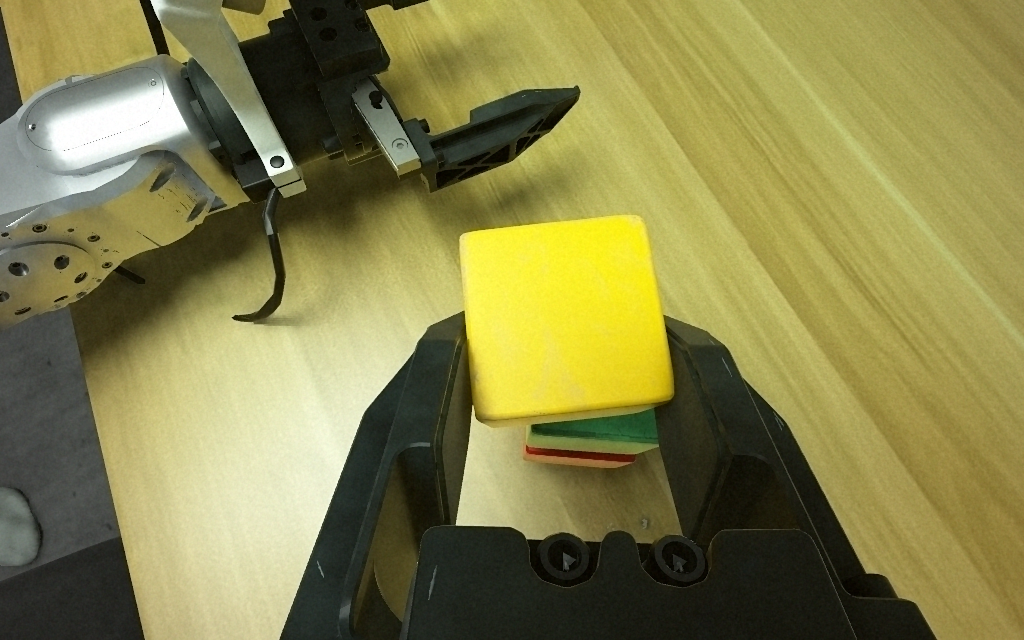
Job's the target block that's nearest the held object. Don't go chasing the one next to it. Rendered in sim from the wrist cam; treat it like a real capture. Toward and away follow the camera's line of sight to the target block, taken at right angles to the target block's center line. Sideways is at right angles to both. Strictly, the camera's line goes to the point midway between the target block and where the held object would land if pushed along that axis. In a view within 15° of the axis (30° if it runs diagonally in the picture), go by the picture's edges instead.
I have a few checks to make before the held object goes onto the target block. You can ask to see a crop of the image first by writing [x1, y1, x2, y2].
[390, 190, 790, 590]
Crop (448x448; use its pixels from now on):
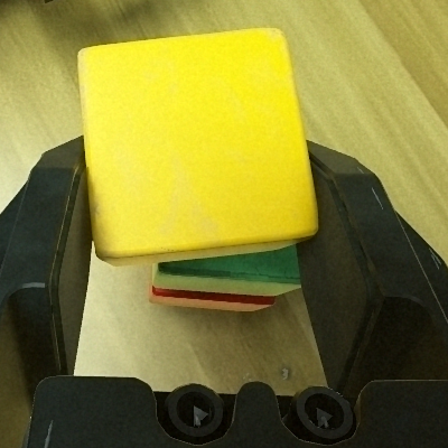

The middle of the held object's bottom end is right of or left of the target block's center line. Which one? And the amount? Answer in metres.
left, 0.015 m

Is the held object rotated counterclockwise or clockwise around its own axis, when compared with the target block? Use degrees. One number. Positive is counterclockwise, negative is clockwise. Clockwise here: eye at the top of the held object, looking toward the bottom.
+10

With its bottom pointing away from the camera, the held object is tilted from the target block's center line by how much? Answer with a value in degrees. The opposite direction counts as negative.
+6

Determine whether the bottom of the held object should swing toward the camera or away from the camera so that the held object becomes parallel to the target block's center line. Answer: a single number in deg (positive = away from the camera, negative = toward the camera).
-6

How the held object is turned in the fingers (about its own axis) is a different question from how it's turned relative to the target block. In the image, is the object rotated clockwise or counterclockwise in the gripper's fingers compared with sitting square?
counterclockwise

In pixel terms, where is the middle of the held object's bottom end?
(184, 177)

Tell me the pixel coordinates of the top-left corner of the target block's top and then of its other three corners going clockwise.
(164, 126), (310, 136), (315, 285), (156, 273)

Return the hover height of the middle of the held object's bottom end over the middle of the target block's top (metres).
0.012 m

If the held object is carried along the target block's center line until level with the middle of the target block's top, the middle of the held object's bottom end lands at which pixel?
(180, 189)
